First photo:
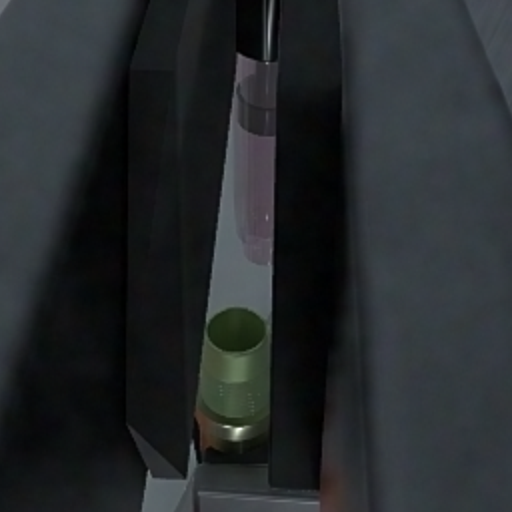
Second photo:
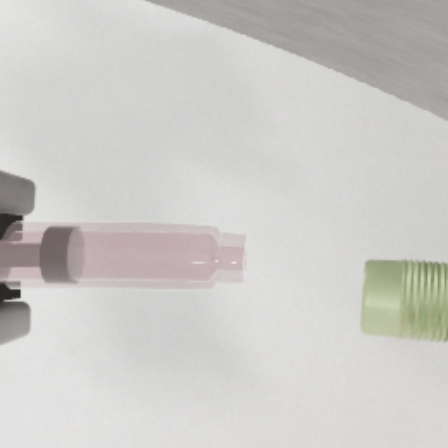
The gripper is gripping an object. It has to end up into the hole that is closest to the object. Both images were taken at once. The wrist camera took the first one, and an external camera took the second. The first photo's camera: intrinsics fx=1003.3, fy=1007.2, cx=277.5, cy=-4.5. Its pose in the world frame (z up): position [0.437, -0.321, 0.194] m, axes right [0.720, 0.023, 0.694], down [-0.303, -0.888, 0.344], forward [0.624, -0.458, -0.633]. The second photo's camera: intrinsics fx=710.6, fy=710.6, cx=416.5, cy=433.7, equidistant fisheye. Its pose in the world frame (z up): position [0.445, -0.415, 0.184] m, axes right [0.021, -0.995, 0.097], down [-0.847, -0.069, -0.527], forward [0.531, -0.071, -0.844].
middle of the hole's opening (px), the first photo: [236, 329]
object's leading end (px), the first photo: [265, 247]
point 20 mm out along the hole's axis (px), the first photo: [235, 198]
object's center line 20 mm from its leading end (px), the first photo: [267, 113]
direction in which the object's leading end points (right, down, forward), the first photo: [-0.02, 0.84, 0.54]
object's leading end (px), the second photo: [246, 259]
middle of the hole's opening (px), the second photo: [362, 296]
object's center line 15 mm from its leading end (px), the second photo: [115, 255]
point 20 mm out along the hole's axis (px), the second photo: [186, 288]
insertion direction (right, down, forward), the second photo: [1.00, 0.06, 0.06]
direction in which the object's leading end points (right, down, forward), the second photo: [0.99, 0.04, 0.16]
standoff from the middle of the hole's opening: 13.2 mm
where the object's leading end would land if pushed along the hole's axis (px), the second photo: [365, 265]
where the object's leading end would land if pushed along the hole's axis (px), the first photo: [264, 332]
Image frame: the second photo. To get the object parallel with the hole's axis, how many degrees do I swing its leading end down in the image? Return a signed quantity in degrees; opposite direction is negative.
0
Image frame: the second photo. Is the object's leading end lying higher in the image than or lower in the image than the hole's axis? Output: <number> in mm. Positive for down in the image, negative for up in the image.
-3.5
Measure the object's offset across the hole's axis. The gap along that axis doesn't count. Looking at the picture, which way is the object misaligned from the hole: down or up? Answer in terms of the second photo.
Up
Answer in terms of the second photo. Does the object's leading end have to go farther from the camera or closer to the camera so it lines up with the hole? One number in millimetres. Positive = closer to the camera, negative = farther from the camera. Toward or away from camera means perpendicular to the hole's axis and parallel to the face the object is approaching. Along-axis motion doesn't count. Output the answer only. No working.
-0.4
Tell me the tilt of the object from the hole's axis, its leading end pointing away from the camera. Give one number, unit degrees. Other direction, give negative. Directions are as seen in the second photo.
6
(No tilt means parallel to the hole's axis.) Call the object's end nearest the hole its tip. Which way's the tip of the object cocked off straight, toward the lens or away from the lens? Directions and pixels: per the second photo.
Away
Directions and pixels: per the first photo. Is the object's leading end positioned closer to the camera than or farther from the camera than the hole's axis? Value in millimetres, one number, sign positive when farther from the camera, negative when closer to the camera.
-0.4
